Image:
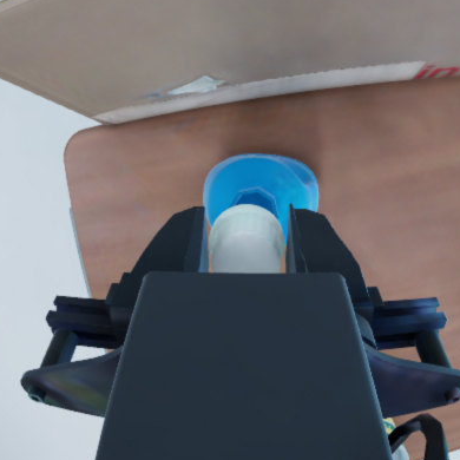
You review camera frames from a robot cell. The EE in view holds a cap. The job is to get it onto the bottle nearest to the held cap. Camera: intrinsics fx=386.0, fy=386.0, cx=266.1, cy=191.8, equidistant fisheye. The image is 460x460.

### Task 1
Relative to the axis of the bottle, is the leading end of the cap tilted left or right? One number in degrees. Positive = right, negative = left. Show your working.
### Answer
Leading end at (246, 239)
20 mm back along its center line: (246, 260)
If it were straight, that would be at (242, 252)
The difference has a component of 4.0 px right
At about 3.3 px/mm, that's 4.0 / 3.3 = 1.2 mm
Its back end leans asin(1.2 / 20) = 3° that way, so its leading end points left
Final answer: -3

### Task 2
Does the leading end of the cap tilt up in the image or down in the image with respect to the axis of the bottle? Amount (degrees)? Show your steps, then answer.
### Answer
Leading end at (246, 239)
20 mm back along its center line: (246, 260)
If it were straight, that would be at (242, 252)
The difference has a component of 7.8 px down in the image
At about 3.2 px/mm, that's 7.8 / 3.2 = 2.4 mm
Its back end leans asin(2.4 / 20) = 7° that way, so its leading end points up in the image
Final answer: Up, 7°

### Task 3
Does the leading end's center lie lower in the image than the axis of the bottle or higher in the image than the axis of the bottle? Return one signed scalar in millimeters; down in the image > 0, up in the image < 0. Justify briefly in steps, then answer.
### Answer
Leading end at (246, 239), bottle at (252, 213)
Gap along the axis ≈ 20.1 mm
Pushed straight on, it lands at (250, 228)
Its miss has a component of 15.1 px down in the image
Scale that way ≈ 2.45 px/mm
Offset = 15.1 / 2.45 = 6.2 mm
Final answer: 6.2

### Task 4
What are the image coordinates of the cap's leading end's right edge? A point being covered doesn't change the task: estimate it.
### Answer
(283, 238)

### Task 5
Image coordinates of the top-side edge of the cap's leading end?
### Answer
(246, 203)
